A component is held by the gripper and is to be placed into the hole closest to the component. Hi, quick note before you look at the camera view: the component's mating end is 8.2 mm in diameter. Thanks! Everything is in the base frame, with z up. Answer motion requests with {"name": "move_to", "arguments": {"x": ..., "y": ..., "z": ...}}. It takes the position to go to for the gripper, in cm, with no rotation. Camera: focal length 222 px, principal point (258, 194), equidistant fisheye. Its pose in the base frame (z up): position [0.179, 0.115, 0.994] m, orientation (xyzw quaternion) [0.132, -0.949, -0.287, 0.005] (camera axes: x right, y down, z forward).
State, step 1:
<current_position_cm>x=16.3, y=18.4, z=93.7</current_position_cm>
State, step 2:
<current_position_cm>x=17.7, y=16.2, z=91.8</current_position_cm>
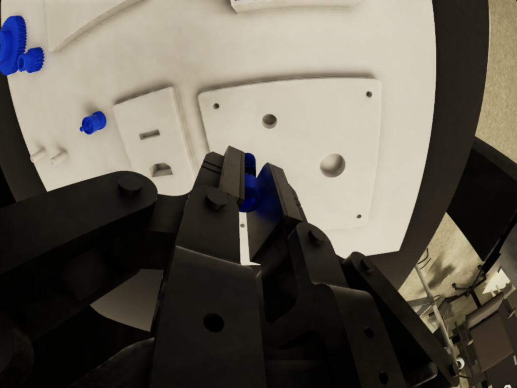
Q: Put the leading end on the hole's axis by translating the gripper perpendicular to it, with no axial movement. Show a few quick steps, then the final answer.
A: Now at x=17.7, y=16.2, z=91.8
Move by x=-0.7, y=-1.2, z=0.0
x: 17.7 - 0.7 = 17.0
y: 16.2 - 1.2 = 15.0
z: 91.8 + 0.0 = 91.8
Final answer: {"name": "move_to", "arguments": {"x": 17.0, "y": 15.0, "z": 91.8}}
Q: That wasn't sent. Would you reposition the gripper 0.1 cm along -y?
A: {"name": "move_to", "arguments": {"x": 17.7, "y": 16.1, "z": 91.8}}
